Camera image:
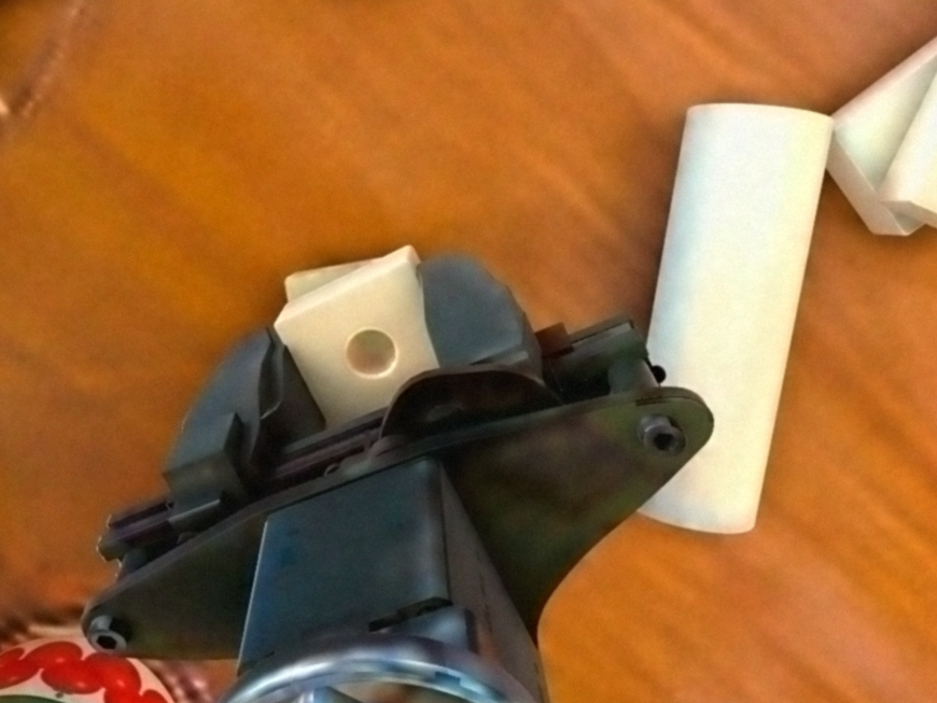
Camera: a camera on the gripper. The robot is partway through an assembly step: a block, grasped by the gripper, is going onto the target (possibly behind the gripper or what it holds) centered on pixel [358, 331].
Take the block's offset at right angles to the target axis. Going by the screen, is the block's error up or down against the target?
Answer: The error is up on the screen.
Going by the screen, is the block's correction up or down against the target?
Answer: The correction is down on the screen.
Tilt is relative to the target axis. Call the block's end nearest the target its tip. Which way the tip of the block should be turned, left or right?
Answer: It should be turned to the left.
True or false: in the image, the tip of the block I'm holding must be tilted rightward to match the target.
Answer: False
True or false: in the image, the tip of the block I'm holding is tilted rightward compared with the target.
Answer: True
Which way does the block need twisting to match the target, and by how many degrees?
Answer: Clockwise, 17°
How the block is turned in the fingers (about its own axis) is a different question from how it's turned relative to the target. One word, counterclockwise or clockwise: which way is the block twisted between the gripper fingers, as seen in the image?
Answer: counterclockwise
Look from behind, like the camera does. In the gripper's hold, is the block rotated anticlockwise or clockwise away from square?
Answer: It's rotated anticlockwise by 3 degrees.
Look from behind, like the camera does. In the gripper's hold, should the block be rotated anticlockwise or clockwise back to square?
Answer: It should be rotated clockwise by 3 degrees.
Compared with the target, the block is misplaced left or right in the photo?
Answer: Right
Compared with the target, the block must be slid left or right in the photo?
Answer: Left
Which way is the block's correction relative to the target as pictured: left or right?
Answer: Left
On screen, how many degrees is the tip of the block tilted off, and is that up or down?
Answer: 10°, up
